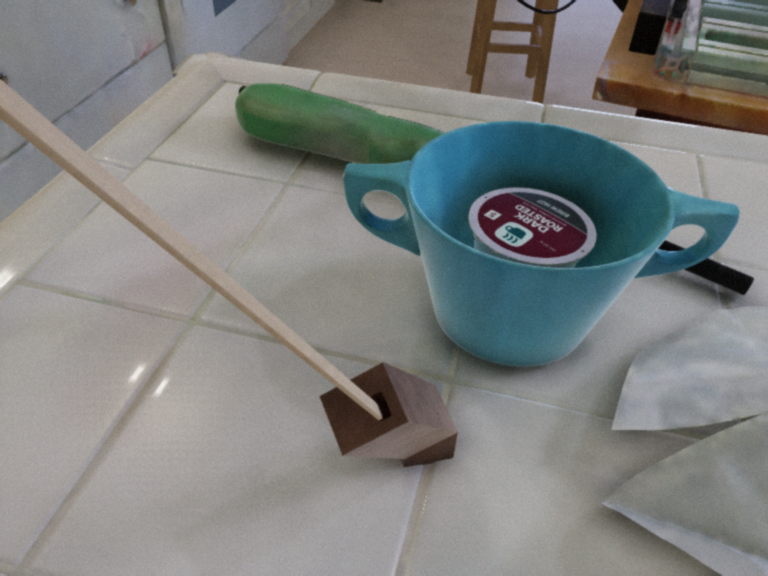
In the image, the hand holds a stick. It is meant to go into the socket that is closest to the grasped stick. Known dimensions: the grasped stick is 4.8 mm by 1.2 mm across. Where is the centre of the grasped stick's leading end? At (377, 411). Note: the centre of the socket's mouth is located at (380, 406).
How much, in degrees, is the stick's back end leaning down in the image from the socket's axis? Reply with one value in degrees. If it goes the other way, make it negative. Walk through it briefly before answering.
Leading end at (377, 411)
50 mm back along its center line: (289, 338)
If it were straight, that would be at (278, 388)
The difference has a component of 51.3 px up in the image
At about 5.65 px/mm, that's 51.3 / 5.65 = 9.1 mm
Its back end leans asin(9.1 / 50) = 10° that way, so its leading end points down in the image
Answer: -10

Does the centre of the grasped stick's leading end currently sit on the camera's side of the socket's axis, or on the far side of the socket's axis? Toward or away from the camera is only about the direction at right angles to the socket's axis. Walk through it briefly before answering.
Leading end at (377, 411), socket at (380, 406)
Gap along the axis ≈ 12.2 mm
Pushed straight in, it lands at (393, 415)
Its miss has a component of 15.1 px towards the camera
Scale that way ≈ 3.53 px/mm
Offset = 15.1 / 3.53 = 4.3 mm
Answer: Camera's side
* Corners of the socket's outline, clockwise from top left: (369, 397), (381, 390), (392, 415), (379, 422)
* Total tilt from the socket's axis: 11°
